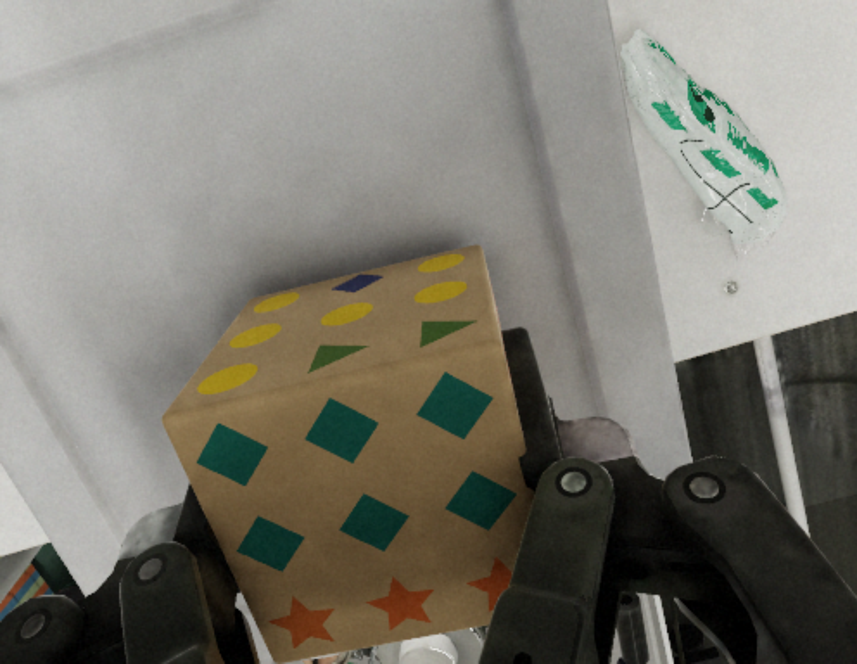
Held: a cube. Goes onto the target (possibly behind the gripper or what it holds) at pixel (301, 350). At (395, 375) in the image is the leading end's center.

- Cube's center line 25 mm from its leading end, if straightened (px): (388, 427)

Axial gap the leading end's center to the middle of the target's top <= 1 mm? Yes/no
No
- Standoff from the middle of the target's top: 3 mm
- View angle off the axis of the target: 27 degrees

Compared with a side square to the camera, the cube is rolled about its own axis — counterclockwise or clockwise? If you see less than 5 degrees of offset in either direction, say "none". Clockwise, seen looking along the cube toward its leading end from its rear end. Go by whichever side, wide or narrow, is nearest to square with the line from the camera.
Counterclockwise
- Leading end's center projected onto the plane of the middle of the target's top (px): (395, 371)

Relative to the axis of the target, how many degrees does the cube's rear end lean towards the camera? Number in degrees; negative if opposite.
0
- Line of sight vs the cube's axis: 27 degrees

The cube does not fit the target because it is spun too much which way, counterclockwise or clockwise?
clockwise
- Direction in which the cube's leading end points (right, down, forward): [0.00, -0.39, 0.92]
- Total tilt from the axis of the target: 0 degrees
